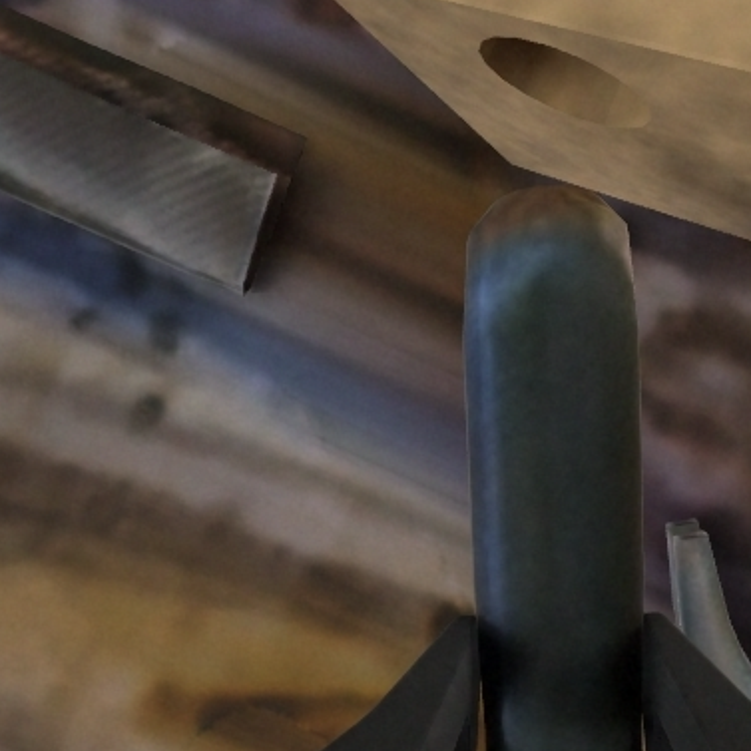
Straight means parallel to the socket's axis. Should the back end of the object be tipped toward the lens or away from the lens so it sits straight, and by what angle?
Away from the lens, 18.1°
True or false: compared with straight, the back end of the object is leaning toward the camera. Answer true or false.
true
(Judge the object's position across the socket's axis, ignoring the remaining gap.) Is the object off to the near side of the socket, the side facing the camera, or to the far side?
far
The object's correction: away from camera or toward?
Toward the camera.
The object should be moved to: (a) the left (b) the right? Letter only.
a
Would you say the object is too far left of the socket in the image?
No
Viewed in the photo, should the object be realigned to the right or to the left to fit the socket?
Left
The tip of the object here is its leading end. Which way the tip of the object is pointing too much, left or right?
It points too much to the left.
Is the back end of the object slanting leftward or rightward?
It slants rightward.
